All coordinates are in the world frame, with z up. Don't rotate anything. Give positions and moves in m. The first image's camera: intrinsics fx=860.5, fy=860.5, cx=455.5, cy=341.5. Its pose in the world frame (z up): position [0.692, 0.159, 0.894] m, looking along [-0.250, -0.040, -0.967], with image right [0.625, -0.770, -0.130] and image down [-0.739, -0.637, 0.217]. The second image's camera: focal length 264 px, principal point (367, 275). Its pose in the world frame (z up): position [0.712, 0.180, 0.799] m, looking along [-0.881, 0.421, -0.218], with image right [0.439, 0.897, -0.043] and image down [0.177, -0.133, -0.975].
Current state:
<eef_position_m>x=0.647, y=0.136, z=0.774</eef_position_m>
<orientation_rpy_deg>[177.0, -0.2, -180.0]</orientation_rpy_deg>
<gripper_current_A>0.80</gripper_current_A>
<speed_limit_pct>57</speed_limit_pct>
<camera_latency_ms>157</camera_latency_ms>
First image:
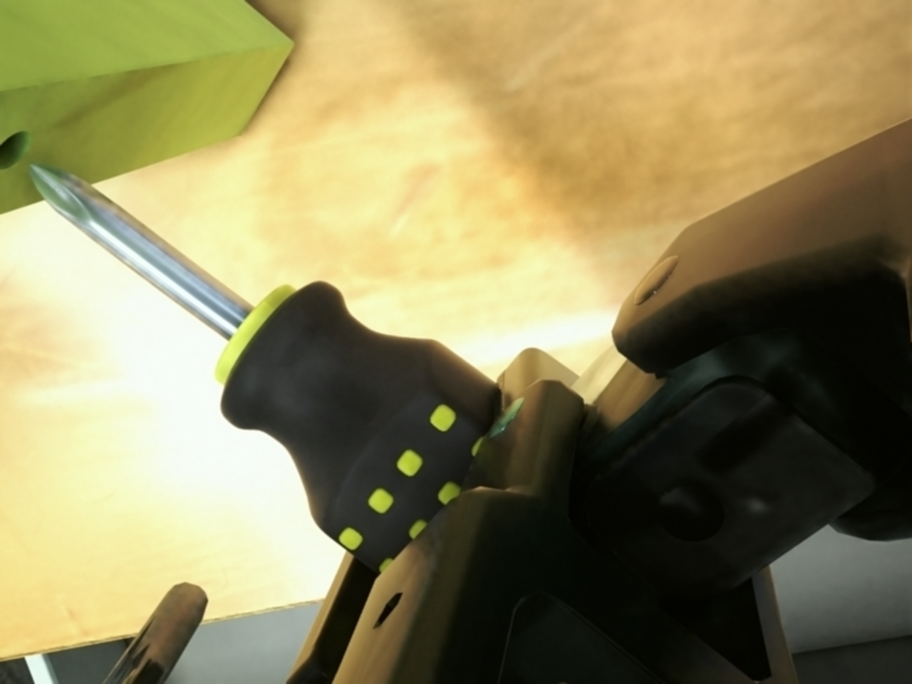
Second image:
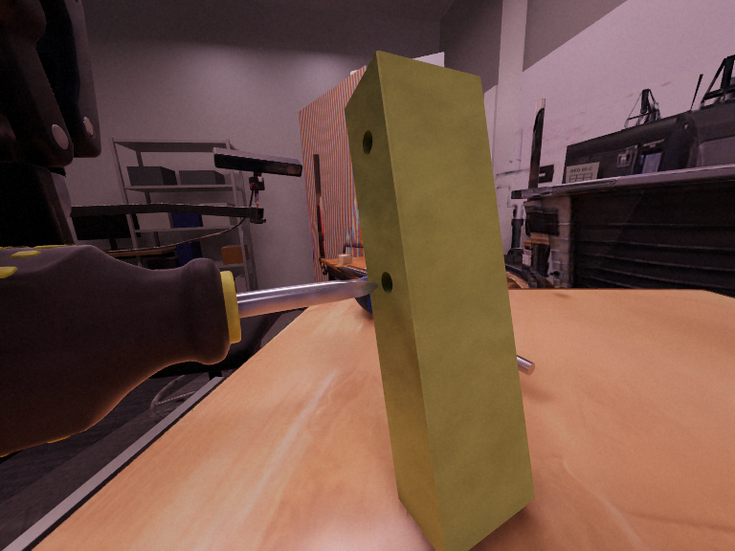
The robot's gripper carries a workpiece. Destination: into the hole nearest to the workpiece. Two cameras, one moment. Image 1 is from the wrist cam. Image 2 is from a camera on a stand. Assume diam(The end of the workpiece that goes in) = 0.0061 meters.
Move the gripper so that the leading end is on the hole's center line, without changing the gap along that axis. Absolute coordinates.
x=0.647, y=0.136, z=0.774
